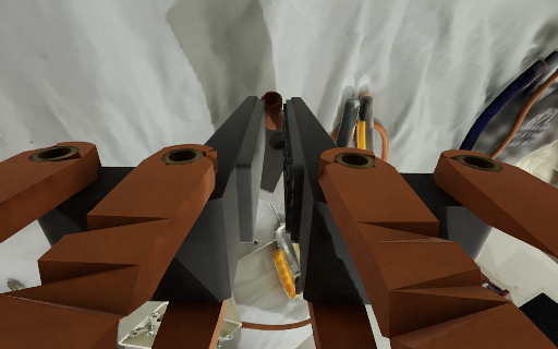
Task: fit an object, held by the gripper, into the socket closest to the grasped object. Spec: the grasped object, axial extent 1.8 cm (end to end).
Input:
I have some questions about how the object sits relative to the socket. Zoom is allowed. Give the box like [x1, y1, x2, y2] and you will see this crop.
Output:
[240, 80, 350, 190]
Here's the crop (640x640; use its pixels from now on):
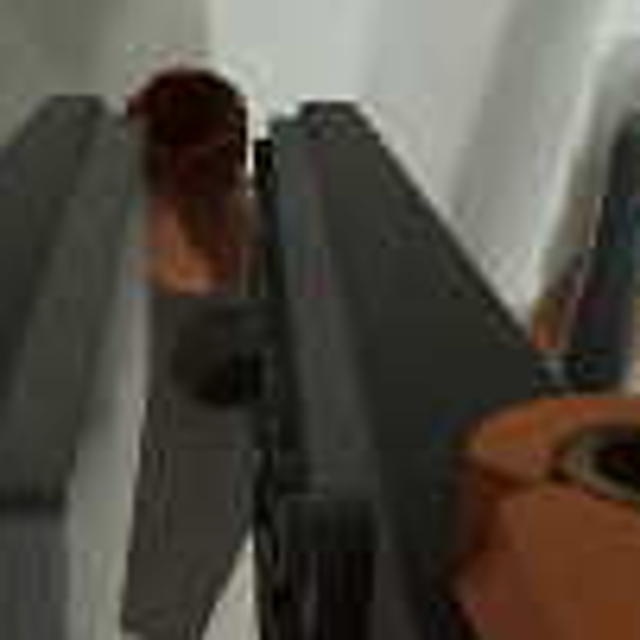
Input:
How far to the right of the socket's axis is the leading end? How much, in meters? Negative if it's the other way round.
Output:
0.0009
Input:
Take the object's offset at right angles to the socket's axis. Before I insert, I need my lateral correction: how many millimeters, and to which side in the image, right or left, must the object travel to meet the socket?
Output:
0.9 mm, left
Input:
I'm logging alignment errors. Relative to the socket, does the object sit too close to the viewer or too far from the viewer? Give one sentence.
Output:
It sits too close to the viewer.
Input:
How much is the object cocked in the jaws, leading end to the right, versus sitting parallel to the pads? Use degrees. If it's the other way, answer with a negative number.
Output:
5
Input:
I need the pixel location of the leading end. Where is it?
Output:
(205, 254)
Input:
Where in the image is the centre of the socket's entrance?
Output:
(230, 354)
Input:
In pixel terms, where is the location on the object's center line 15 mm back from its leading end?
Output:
(188, 134)
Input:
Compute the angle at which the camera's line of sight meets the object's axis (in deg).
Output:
33°
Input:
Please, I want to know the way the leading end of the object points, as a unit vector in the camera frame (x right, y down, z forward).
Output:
[0.06, 0.36, 0.93]
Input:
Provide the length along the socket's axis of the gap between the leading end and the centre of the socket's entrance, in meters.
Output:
0.0220 m
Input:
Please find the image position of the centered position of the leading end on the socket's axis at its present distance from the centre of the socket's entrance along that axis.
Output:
(180, 222)
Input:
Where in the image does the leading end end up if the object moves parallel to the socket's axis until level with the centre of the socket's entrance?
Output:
(252, 382)
